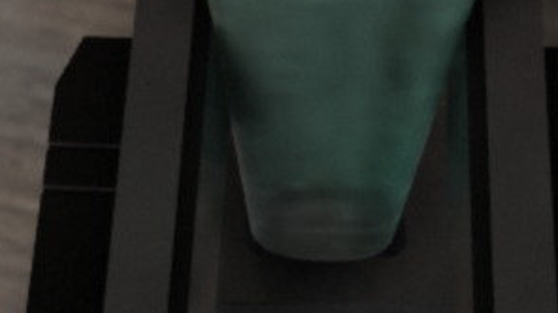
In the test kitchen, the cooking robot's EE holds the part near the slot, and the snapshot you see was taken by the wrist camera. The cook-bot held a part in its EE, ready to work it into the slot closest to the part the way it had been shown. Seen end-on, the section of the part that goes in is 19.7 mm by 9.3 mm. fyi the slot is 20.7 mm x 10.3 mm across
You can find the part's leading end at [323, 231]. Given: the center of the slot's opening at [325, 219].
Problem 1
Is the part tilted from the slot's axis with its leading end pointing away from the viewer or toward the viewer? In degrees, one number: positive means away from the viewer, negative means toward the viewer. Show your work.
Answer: If it were straight, the part would be seen about 19° from end-on
It's seen about 19° from end-on
Its rear end leans 19 - 19 = 0°
Answer: 0
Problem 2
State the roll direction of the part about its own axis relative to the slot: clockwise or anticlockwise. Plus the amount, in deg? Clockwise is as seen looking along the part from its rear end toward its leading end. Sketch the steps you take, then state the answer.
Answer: Across its leading end, its midline runs from [282, 229] to [364, 232]
Matched to the slot, that would run from [282, 230] to [364, 231]
So it's rolled about 1° clockwise
Answer: 1 degree clockwise
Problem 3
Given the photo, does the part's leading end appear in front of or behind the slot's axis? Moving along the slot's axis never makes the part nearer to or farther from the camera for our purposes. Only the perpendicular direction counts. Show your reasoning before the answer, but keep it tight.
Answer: Leading end at [323, 231], slot at [325, 219]
Gap along the axis ≈ 0.1 mm
Pushed straight in, it lands at [323, 231]
Its miss has a component of 12.3 px toward the viewer
Scale that way ≈ 7.32 px/mm
Offset = 12.3 / 7.32 = 1.7 mm
Answer: In front
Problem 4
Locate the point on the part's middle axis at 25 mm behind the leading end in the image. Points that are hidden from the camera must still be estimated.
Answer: [328, 156]
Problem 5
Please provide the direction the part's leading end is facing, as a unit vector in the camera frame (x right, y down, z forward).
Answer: [-0.03, 0.34, 0.94]
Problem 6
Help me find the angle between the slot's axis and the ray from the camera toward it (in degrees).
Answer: 20
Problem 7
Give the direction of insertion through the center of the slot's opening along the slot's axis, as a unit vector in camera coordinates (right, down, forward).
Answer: [-0.01, 0.34, 0.94]
